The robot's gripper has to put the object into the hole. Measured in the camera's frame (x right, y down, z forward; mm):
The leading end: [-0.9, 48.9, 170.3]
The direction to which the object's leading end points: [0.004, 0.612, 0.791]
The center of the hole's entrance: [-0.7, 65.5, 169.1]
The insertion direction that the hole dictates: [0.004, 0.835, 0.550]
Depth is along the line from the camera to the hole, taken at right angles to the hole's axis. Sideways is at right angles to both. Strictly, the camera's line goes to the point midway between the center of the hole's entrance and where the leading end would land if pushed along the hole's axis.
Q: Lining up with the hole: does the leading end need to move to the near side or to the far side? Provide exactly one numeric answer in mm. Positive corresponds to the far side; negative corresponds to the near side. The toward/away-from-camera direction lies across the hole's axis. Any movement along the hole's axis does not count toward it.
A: -10
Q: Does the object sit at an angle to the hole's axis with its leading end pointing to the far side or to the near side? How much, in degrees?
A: far side, 19°
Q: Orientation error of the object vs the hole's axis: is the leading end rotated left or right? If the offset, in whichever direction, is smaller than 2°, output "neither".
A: neither
